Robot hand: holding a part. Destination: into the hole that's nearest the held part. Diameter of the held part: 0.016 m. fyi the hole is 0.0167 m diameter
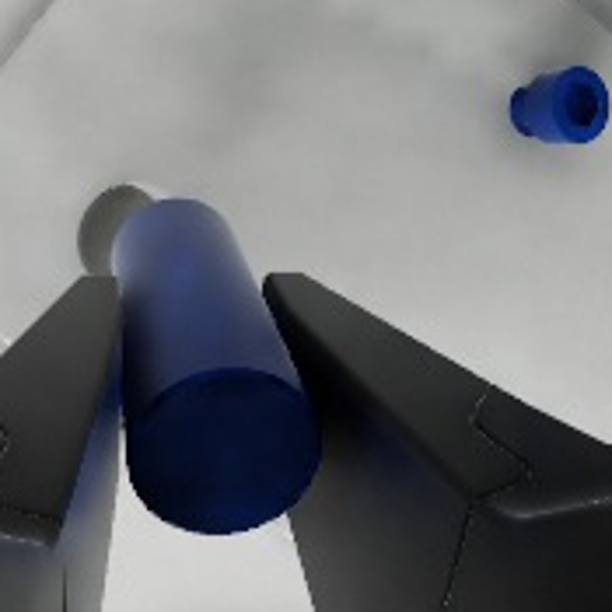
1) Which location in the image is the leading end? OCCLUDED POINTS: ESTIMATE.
[174, 257]
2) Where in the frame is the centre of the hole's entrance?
[134, 239]
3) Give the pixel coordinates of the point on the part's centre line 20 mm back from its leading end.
[190, 320]
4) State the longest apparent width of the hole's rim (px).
112 px
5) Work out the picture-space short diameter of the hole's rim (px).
109 px
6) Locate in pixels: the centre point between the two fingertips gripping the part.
[175, 319]
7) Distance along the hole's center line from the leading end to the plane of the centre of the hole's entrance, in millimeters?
Hard to tell from nearly end-on: probably 23 to 39 mm. A side view would settle it.
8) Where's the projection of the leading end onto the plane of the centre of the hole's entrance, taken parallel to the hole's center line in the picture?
[134, 245]
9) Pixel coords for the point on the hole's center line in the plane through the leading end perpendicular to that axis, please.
[175, 251]
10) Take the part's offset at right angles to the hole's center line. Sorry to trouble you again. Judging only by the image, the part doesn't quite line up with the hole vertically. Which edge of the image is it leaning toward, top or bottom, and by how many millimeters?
Bottom, 1 mm
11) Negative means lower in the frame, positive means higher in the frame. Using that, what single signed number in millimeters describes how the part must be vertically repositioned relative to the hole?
+1 mm
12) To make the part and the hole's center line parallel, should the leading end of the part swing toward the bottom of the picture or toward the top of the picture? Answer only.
Down
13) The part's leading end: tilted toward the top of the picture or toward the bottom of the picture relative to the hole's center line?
Up
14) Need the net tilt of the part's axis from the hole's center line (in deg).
17°
